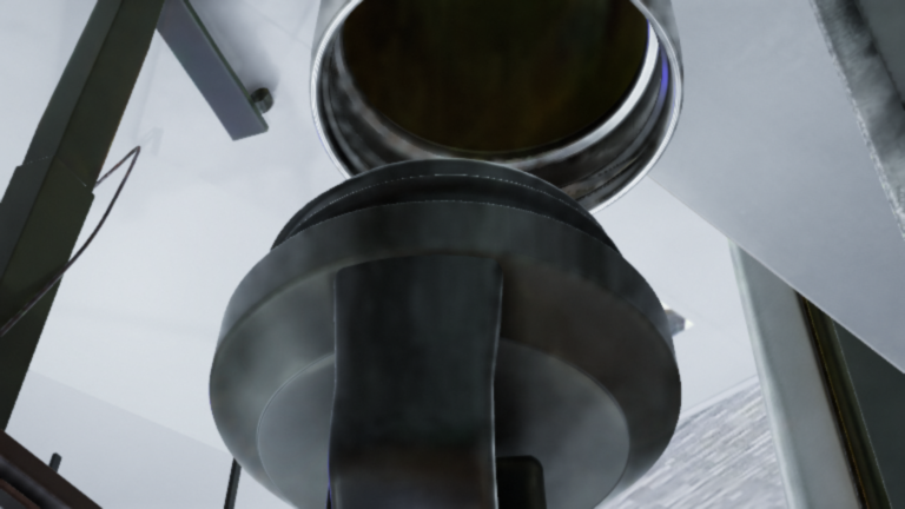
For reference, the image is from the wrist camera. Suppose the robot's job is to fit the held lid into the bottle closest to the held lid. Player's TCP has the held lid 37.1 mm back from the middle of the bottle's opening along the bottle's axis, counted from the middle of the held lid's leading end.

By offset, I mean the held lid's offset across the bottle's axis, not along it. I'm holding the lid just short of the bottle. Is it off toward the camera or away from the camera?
It's off away from the camera.
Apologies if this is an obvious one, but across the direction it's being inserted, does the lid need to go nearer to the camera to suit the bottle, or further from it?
nearer
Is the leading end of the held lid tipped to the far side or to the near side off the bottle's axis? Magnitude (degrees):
4 deg to the far side
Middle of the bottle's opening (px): (494, 110)
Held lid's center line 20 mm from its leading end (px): (445, 373)
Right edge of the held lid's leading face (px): (618, 289)
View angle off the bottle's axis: 39 deg
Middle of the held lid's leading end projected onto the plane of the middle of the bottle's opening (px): (451, 151)
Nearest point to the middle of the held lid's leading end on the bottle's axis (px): (496, 246)
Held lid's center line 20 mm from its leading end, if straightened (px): (444, 378)
